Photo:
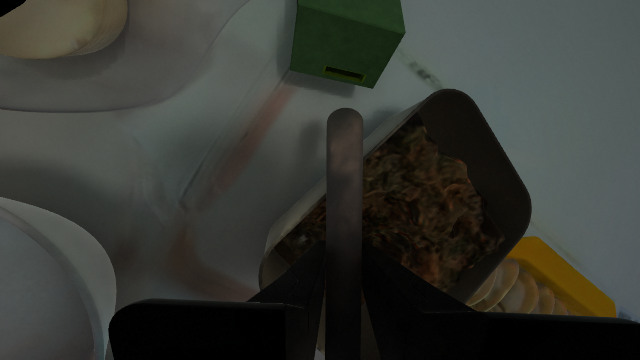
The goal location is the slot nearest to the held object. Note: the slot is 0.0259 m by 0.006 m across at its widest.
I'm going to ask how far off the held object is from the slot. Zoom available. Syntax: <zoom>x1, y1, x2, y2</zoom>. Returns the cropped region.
<zoom>230, 0, 500, 270</zoom>
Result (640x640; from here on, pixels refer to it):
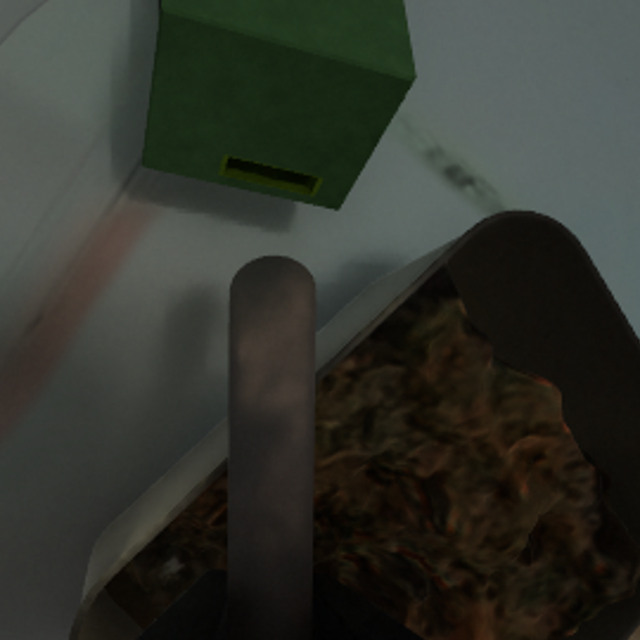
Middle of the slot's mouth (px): (270, 176)
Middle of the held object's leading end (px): (272, 256)
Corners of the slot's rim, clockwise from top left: (228, 156), (319, 177), (310, 194), (223, 174)
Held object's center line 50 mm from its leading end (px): (270, 443)
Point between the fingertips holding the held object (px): (259, 595)
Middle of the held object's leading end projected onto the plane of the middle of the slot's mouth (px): (272, 168)
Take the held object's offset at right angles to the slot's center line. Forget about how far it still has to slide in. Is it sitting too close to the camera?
Yes
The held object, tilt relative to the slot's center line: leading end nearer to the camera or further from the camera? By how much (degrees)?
Nearer, 1.5°
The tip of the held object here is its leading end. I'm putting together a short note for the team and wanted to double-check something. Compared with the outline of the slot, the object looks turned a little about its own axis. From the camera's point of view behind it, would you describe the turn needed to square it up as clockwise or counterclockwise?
Clockwise
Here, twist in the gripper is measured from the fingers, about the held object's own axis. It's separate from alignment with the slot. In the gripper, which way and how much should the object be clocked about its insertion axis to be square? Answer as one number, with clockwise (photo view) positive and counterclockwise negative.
5.6°
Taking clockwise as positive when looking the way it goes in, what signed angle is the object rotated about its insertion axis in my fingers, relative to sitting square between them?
-5.6°
